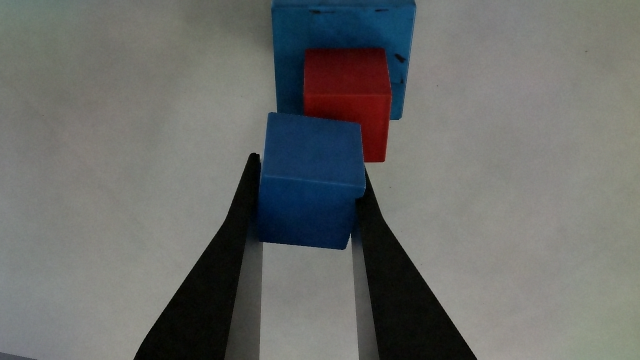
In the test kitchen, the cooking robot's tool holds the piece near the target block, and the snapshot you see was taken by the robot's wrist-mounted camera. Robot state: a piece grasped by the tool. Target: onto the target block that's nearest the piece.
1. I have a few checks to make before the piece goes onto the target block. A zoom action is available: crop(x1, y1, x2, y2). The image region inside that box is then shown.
crop(90, 0, 420, 330)
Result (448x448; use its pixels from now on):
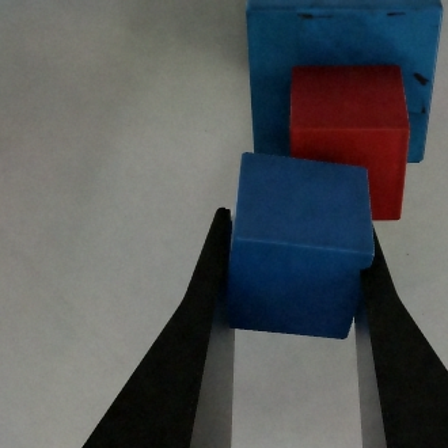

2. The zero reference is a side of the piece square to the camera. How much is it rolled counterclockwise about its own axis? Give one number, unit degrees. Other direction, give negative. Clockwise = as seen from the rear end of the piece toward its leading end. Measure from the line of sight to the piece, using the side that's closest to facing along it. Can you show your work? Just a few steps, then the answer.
Across its leading end, its midline runs from (235,197) to (354,211)
Square to the camera, that would run from (234,204) to (355,205)
So it's rolled about 9° clockwise
Answer: -9

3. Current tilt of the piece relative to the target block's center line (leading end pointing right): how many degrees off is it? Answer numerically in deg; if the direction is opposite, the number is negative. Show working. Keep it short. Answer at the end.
Leading end at (295,204)
20 mm back along its center line: (295,264)
If it were straight, that would be at (295,263)
The difference has a component of 0.0 px right
At about 4.47 px/mm, that's 0.0 / 4.47 = 0.0 mm
Its rear end leans asin(0.0 / 20) = 0° that way
Answer: 0

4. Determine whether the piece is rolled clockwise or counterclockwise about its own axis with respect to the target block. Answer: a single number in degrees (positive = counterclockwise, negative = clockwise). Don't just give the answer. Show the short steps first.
Across its leading end, its midline runs from (235,197) to (354,211)
Matched to the target block, that would run from (234,205) to (356,204)
So it's rolled about 10° clockwise
Answer: -10

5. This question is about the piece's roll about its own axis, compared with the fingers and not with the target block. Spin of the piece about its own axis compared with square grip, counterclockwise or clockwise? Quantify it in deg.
11° clockwise

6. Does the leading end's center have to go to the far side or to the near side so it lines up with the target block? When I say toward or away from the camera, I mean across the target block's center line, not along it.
Near side

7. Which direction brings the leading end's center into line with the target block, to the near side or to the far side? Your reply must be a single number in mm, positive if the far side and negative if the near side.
-1.1

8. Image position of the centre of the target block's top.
(348,177)

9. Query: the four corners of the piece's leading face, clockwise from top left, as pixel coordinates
(241,149), (367,165), (343,253), (229,240)

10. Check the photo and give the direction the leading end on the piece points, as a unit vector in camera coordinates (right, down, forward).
[-0.01, -0.70, 0.72]

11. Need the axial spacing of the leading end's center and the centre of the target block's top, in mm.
8.3

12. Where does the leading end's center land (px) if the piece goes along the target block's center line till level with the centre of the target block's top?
(295,183)

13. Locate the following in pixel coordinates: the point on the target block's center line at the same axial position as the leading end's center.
(349,199)
